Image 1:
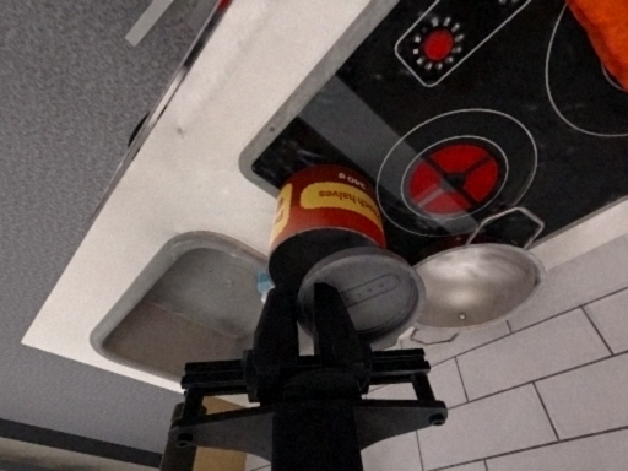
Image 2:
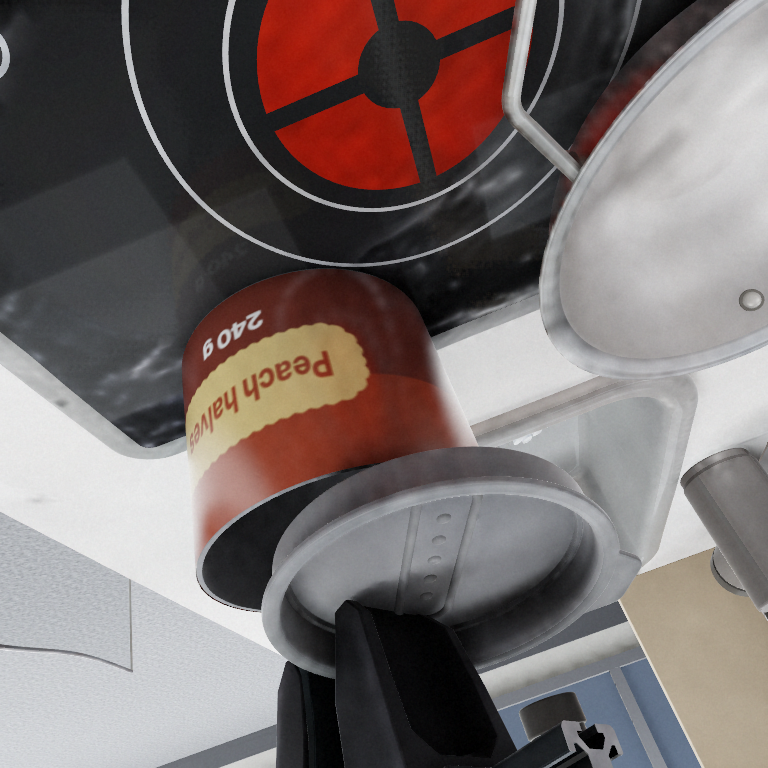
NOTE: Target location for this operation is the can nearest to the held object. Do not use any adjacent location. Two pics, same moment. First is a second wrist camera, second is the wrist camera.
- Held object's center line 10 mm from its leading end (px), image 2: x=444, y=599
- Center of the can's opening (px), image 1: x=327, y=271
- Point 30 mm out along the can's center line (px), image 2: x=392, y=696
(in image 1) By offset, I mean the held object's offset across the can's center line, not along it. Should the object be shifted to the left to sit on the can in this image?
Yes
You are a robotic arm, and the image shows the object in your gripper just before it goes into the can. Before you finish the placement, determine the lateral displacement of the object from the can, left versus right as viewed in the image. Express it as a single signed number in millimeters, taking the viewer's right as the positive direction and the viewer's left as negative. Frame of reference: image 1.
+15 mm
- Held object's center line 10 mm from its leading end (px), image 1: x=361, y=307
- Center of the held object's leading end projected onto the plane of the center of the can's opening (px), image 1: x=356, y=279
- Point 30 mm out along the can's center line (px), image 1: x=328, y=320
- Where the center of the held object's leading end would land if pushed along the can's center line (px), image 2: x=418, y=511
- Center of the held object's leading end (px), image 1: x=357, y=293
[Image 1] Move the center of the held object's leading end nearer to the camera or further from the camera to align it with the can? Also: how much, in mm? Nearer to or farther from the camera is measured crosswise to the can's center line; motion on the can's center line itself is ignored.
8 mm nearer
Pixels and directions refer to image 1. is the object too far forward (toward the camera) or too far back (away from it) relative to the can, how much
too far back, 8 mm
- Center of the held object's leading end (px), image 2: x=432, y=553
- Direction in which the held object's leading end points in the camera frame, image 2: [-0.16, -0.65, 0.74]
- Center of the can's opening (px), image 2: x=355, y=547
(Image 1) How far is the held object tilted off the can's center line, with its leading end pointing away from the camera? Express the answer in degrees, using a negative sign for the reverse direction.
9
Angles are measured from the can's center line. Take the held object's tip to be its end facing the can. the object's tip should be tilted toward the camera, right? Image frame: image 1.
yes
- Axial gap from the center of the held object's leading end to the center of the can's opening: 9 mm
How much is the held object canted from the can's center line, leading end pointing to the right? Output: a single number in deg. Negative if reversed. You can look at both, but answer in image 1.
-6
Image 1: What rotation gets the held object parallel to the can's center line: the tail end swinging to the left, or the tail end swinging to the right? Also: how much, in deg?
6 deg left
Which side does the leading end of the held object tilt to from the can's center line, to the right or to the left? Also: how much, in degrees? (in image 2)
4 deg right
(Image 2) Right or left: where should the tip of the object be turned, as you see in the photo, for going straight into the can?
left
